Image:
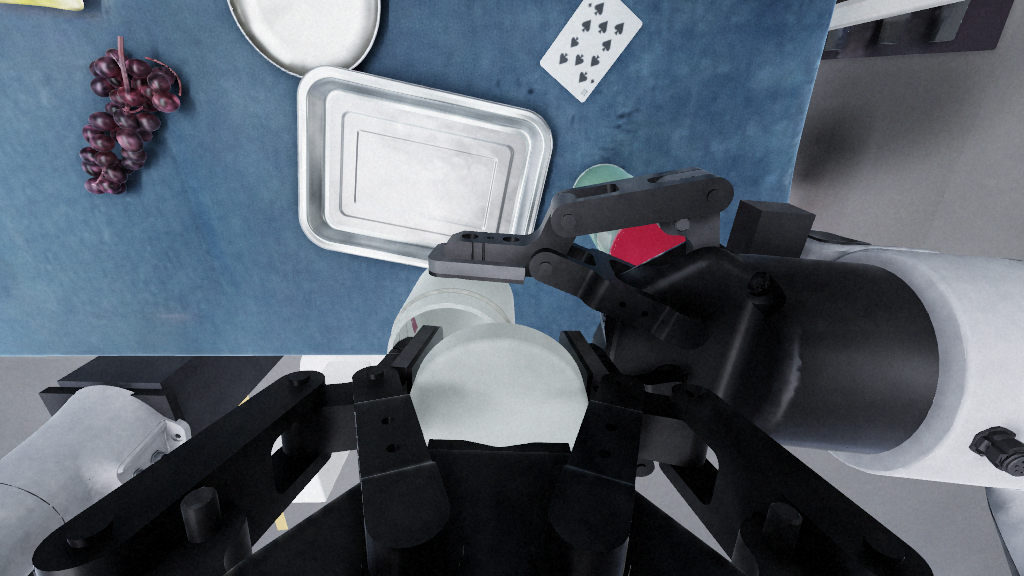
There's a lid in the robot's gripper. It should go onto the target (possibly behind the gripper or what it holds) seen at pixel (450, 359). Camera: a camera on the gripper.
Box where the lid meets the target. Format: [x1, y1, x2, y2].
[310, 130, 730, 550]
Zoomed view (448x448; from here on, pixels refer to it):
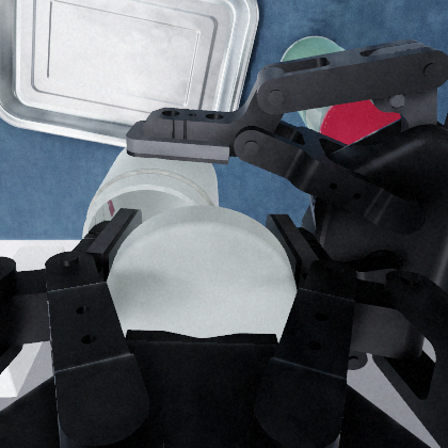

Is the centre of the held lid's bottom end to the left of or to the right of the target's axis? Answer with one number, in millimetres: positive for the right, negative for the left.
18

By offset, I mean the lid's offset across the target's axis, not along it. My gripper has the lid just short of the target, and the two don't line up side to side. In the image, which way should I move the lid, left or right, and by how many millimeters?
Left, 18 mm
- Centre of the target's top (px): [149, 245]
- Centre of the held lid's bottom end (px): [201, 284]
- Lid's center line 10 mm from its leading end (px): [201, 307]
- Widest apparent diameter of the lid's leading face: 180 px
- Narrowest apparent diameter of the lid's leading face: 147 px
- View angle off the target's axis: 35°
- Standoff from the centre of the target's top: 20 mm
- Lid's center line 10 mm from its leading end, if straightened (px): [200, 308]
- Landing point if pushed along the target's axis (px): [203, 246]
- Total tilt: 2°
